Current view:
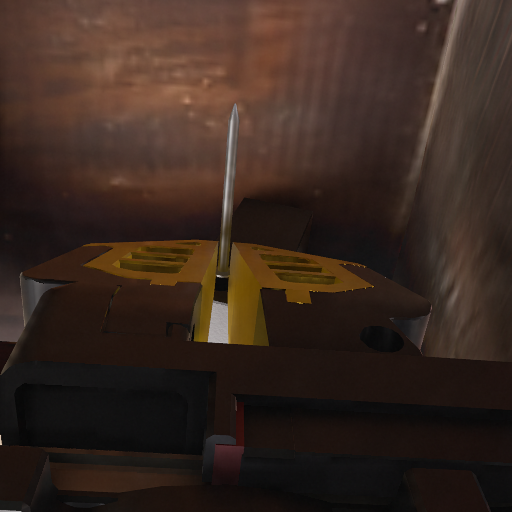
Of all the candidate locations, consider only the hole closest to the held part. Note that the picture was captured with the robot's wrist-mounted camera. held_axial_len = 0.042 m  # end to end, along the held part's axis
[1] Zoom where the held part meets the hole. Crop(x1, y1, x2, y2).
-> crop(140, 120, 360, 340)
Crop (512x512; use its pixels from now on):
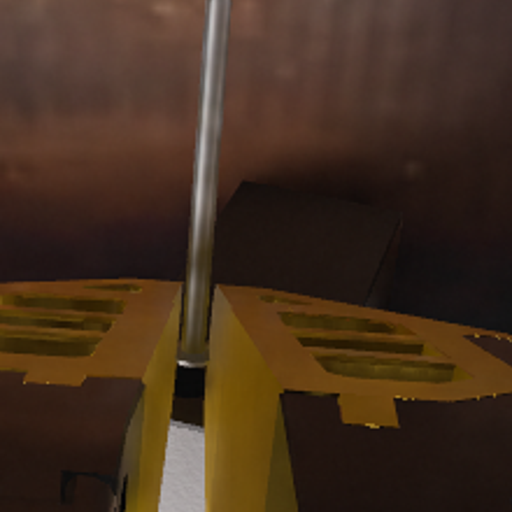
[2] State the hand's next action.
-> Tilt the held part's tail end 6° toward the camera, pivoting on its leading end. Move the held part 5.6 mm away from the camera. Then guide it straight in.
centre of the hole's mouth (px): [186, 382]
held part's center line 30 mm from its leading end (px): [212, 85]
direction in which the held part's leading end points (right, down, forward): [-0.09, 0.89, 0.45]
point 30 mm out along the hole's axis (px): [202, 142]
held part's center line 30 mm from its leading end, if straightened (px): [210, 96]
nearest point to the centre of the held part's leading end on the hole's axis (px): [190, 326]
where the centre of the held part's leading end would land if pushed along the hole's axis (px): [188, 411]
